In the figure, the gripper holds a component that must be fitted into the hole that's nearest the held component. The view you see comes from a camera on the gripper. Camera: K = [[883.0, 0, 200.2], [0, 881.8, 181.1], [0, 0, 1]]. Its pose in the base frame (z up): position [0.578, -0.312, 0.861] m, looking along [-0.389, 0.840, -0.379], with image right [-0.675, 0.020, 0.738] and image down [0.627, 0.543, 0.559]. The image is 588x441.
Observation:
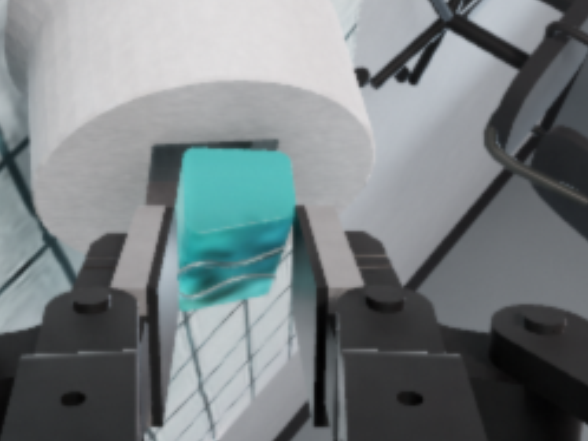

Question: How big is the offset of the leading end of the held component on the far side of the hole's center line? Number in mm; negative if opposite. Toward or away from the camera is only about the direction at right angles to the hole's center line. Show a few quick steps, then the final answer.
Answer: Leading end at (226, 192), hole at (206, 189)
Gap along the axis ≈ 1.8 mm
Pushed straight in, it lands at (225, 184)
Its miss has a component of 1.2 px closer to the camera
Scale that way ≈ 2.69 px/mm
Offset = 1.2 / 2.69 = 0.4 mm
Answer: -0.4
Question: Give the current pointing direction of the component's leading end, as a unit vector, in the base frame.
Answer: [-0.71, 0.06, -0.70]
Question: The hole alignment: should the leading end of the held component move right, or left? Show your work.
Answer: Leading end at (226, 192), hole at (206, 189)
Gap along the axis ≈ 1.8 mm
Pushed straight in, it lands at (225, 184)
Its miss has a component of 19.4 px right
Scale that way ≈ 5.06 px/mm
Offset = 19.4 / 5.06 = 3.8 mm
Answer: Left
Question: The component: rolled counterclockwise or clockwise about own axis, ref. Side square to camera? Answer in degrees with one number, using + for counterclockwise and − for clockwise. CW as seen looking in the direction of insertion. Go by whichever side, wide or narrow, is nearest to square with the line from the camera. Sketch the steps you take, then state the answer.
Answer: Across its leading end, its midline runs from (177, 190) to (275, 194)
Square to the camera, that would run from (177, 195) to (276, 189)
So it's rolled about 10° clockwise
Answer: -10
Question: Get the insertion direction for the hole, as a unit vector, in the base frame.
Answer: [-0.64, 0.00, -0.77]
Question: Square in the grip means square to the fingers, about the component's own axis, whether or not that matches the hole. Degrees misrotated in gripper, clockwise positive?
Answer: +8°
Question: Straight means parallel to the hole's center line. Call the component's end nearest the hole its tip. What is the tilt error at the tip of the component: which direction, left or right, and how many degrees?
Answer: Right, 5°
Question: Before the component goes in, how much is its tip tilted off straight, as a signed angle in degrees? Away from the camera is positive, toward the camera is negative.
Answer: +4°
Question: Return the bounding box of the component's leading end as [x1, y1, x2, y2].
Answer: [171, 145, 289, 233]
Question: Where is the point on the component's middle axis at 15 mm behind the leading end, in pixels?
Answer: (231, 257)
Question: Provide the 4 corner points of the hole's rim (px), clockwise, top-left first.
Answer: (152, 144), (280, 139), (252, 227), (141, 233)
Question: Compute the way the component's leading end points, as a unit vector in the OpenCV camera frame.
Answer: [-0.04, -0.80, 0.60]
